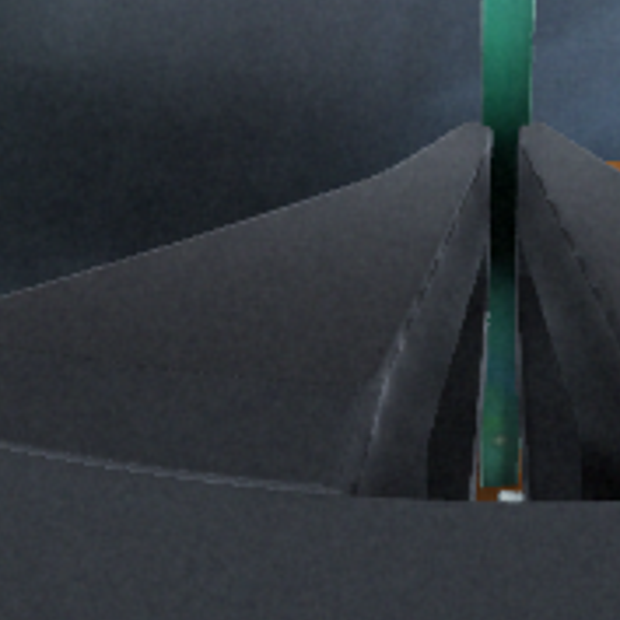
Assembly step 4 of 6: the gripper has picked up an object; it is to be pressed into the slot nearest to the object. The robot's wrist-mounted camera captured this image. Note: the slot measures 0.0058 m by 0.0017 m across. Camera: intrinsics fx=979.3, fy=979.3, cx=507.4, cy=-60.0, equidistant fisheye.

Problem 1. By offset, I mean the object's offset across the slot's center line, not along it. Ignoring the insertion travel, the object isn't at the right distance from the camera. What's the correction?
Bring it closer to the camera.
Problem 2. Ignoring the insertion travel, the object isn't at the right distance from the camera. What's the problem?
It's too far from the camera.
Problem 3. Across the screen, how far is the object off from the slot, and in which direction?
3.1 mm to the left
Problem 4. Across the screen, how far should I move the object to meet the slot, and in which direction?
3.1 mm to the right
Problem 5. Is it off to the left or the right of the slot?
left
